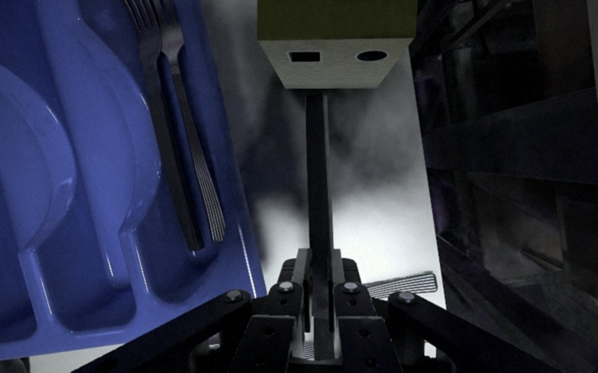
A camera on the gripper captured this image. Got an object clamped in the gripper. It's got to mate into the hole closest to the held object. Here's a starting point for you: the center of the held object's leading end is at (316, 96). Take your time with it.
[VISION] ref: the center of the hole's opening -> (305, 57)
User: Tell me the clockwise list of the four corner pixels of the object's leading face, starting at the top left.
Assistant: (304, 95), (322, 93), (327, 96), (310, 98)
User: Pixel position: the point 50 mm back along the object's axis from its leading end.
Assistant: (320, 200)
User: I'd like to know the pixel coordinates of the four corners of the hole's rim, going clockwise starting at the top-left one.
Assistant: (288, 51), (319, 51), (320, 61), (291, 62)
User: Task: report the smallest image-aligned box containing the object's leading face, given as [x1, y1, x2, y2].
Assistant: [304, 93, 327, 98]
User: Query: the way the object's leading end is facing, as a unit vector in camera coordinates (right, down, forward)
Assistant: [-0.05, -0.99, -0.14]
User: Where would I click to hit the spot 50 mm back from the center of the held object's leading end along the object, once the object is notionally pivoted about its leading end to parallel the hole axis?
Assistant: (313, 200)
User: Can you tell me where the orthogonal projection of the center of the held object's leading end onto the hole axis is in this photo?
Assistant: (304, 96)
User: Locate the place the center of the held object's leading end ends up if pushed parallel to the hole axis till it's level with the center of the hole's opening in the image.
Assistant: (317, 57)
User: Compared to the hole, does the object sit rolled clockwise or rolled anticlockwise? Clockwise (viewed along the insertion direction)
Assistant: anticlockwise
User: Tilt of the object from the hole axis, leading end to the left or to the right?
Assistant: left
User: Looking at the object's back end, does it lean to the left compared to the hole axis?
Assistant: no
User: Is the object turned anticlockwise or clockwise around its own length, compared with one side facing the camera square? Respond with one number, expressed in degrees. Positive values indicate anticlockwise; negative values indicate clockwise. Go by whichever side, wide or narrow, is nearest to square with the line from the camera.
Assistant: +16
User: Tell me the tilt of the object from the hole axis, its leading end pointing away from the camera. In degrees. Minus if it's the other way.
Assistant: -2
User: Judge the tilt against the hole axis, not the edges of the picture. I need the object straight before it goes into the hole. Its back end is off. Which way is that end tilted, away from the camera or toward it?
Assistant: Away from the camera.
